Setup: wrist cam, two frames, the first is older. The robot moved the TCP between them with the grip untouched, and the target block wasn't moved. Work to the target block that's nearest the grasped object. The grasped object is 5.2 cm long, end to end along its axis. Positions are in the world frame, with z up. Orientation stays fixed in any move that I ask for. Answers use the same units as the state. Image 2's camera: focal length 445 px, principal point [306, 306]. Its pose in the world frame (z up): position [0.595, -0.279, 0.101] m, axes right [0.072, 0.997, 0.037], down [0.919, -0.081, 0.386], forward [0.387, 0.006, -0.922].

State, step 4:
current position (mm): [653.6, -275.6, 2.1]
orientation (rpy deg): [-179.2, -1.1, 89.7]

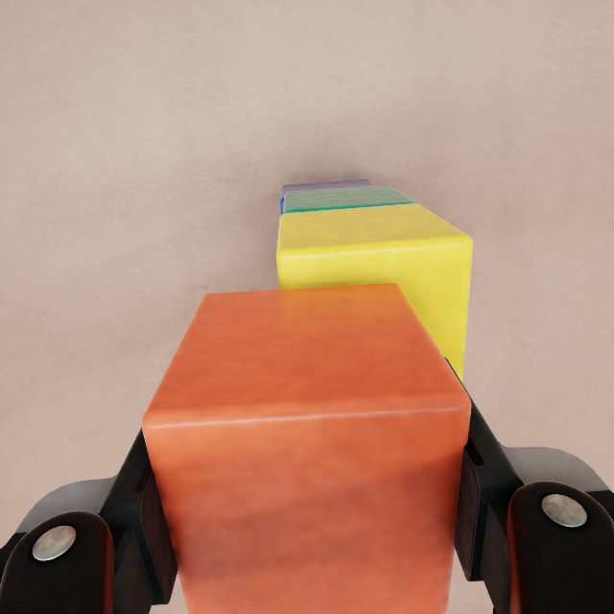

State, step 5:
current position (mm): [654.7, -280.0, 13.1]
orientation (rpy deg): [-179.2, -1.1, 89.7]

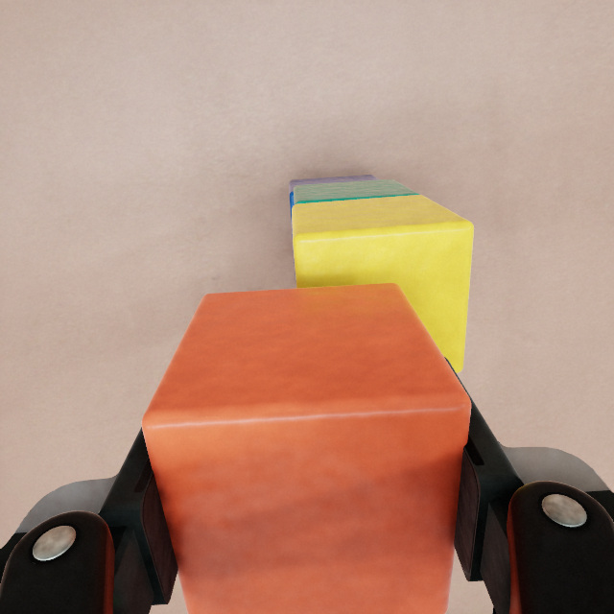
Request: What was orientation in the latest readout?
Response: [-179.2, -1.1, 89.7]
